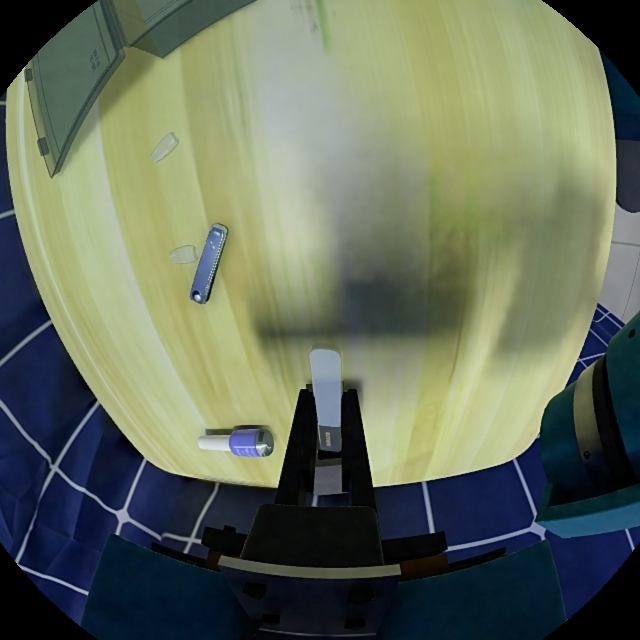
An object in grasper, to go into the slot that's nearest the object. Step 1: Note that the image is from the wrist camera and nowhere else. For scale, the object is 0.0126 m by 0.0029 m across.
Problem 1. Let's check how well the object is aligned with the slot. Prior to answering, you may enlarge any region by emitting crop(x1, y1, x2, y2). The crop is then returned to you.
crop(290, 380, 390, 480)
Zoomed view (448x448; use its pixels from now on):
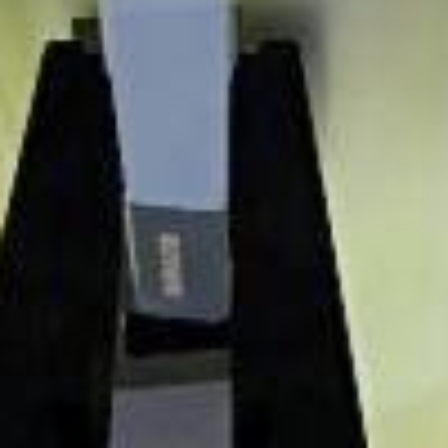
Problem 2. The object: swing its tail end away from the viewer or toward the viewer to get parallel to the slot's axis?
Away
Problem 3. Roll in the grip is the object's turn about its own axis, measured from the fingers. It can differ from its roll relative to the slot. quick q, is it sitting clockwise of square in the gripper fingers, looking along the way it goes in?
yes
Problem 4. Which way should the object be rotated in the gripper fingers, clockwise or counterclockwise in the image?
Counterclockwise
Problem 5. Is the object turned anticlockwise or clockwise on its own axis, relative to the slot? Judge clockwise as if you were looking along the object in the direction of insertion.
Clockwise
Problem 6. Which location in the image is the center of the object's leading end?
(183, 309)
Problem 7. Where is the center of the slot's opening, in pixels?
(186, 329)
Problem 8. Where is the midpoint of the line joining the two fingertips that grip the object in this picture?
(174, 118)
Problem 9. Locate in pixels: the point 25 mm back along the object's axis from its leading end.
(178, 226)
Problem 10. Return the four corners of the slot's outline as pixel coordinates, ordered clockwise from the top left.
(123, 312), (245, 301), (251, 345), (125, 357)
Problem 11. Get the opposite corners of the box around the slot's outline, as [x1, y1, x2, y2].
[123, 301, 251, 357]
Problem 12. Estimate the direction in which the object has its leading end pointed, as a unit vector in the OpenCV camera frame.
[0.05, 0.79, 0.61]
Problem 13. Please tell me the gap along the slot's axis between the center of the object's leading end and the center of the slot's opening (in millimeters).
5 mm
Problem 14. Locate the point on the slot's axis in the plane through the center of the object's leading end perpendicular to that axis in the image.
(184, 311)
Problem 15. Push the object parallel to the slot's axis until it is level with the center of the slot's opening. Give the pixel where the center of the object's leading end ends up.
(185, 328)
